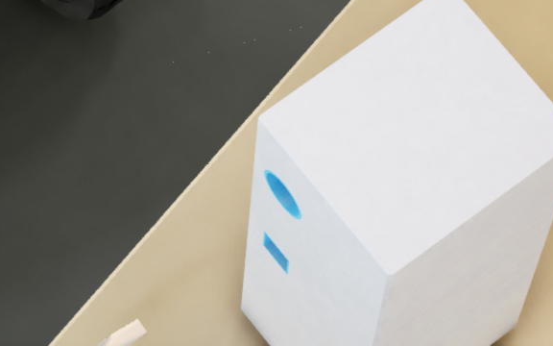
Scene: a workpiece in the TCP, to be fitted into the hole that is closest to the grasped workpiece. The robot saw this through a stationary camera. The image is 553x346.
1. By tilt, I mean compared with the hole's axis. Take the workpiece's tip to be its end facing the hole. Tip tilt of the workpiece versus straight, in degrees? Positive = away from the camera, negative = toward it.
+6.6°
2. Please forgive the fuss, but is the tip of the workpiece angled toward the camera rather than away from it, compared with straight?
No
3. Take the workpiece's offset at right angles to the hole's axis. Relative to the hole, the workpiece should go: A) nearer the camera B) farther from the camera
A
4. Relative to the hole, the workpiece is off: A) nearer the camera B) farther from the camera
B
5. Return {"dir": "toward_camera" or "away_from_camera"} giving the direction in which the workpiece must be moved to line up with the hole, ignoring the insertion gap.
{"dir": "toward_camera"}
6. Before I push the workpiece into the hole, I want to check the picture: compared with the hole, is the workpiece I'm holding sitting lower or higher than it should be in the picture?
lower
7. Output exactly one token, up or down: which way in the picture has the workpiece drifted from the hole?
down
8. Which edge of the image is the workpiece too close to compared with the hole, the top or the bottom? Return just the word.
bottom
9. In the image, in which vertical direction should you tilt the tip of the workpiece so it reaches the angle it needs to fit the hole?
Up
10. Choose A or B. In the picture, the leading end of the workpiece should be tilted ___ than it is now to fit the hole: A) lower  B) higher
B
